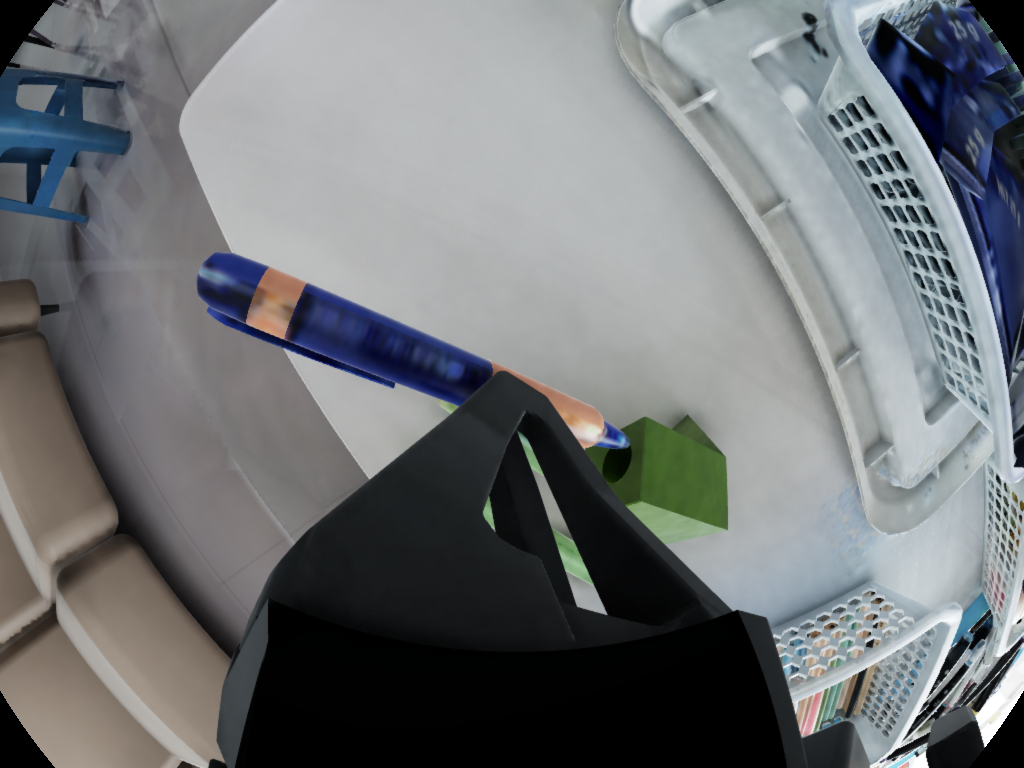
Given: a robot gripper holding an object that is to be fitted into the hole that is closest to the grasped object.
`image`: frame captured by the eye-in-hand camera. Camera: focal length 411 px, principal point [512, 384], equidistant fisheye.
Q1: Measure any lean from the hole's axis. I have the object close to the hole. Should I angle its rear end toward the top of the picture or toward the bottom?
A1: Top
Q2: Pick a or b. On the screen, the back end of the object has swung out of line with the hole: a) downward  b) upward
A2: a
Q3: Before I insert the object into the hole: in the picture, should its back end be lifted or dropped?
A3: Lifted
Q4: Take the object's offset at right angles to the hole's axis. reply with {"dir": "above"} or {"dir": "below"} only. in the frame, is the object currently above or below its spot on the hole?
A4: {"dir": "above"}
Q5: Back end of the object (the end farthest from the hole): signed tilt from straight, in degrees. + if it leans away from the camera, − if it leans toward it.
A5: -12°
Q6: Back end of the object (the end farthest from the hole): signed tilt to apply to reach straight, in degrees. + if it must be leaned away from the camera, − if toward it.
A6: 12°
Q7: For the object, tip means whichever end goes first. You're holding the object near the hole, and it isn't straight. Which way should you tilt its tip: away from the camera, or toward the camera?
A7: toward
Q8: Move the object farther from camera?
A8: Yes
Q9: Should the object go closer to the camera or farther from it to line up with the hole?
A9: Farther
